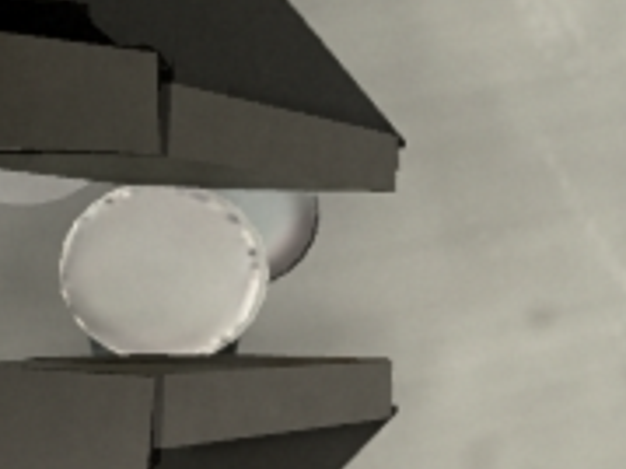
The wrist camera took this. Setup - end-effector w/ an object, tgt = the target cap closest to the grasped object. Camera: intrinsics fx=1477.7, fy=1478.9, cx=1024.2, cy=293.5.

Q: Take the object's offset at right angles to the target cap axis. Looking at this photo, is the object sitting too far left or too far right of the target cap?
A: It's sitting too far left.
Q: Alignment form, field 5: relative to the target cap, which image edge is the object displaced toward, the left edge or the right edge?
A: Left edge
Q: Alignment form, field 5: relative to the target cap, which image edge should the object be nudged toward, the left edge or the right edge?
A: Right edge
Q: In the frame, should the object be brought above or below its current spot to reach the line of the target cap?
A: Above
